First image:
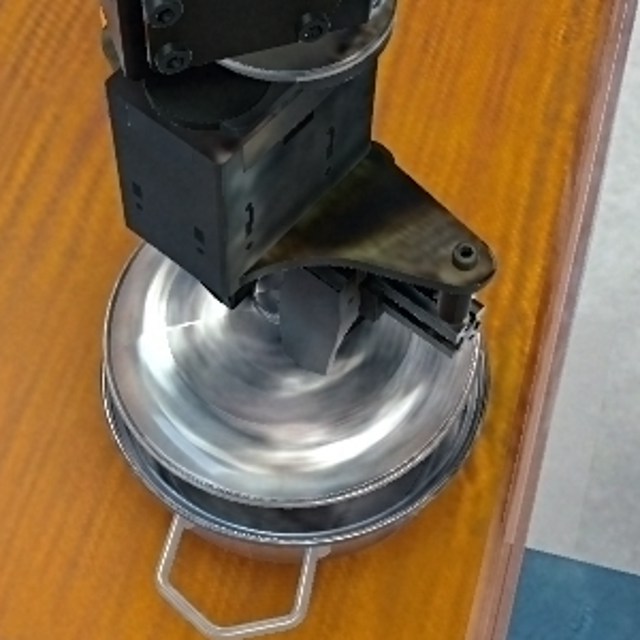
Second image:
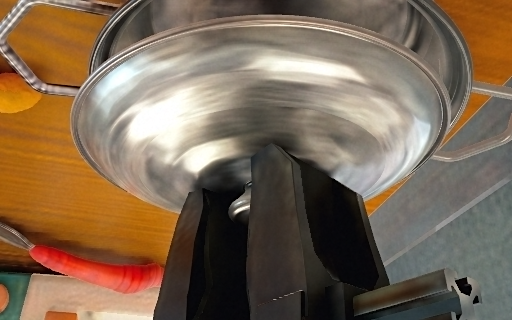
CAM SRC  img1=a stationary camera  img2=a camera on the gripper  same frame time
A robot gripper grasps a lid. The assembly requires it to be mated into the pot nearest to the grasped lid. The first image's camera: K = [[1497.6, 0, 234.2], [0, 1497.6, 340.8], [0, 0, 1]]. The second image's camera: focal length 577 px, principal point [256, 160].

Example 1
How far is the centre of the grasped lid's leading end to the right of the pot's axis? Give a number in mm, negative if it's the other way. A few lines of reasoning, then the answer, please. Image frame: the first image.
Leading end at [294, 335], pot at [293, 366]
Gap along the axis ≈ 8.6 mm
Pushed straight in, it lands at [294, 352]
Its miss has a component of 0.3 px to the right
Scale that way ≈ 3.87 px/mm
Offset = 0.3 / 3.87 = 0.1 mm
=> 0.1

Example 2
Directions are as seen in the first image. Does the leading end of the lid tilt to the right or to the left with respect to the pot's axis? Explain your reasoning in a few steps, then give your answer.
Leading end at [294, 335]
10 mm back along its center line: [292, 316]
If it were straight, that would be at [294, 314]
The difference has a component of 2.0 px to the left
At about 4.03 px/mm, that's 2.0 / 4.03 = 0.5 mm
Its tail end leans asin(0.5 / 10) = 3° that way, so its leading end points to the right
=> Right

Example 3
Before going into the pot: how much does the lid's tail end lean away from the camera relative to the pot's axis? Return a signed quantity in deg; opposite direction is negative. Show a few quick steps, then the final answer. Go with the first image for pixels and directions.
Leading end at [294, 335]
10 mm back along its center line: [292, 316]
If it were straight, that would be at [294, 314]
The difference has a component of 1.8 px nearer to the camera
At about 3.42 px/mm, that's 1.8 / 3.42 = 0.5 mm
Its tail end leans asin(0.5 / 10) = 3° that way, so its leading end points further from the camera
=> -3

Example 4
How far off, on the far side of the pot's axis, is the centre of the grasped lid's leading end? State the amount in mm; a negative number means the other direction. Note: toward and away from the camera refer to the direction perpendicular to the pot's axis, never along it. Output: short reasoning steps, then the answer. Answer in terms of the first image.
The first image: leading end at [294, 335], pot at [293, 366]
The second image: leading end at [261, 134], pot at [277, 108]
Let g be the gap along the axis, d the offset away from the first image's camera, and s the offset to the right in the first image
s ≈ 0.1 mm
In the first image it looks 7.9 mm out along the axis: 0.5 g + 0.87 d = 7.9
In the second image it looks 6.8 mm out along the axis: 0.81 g - 0.02 d - 0.59 s = 6.8
Solving: g = 8.6 mm, d = 4.2 mm
=> 4.2

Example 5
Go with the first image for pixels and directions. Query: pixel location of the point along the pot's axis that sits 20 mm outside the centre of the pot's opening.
[293, 325]

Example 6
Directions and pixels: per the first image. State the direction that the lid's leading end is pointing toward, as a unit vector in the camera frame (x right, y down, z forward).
[0.09, 0.47, 0.88]

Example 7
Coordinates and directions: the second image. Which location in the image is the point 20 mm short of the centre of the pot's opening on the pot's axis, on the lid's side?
[277, 172]

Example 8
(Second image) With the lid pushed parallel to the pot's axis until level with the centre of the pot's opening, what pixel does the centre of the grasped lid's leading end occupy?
[262, 108]

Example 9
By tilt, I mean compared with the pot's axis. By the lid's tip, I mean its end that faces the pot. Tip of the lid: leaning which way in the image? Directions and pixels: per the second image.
Left

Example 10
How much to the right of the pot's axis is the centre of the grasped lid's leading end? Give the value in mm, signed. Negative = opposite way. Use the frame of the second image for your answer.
-4.1

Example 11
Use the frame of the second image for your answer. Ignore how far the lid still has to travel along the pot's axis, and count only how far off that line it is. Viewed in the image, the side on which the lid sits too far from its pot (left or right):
Left
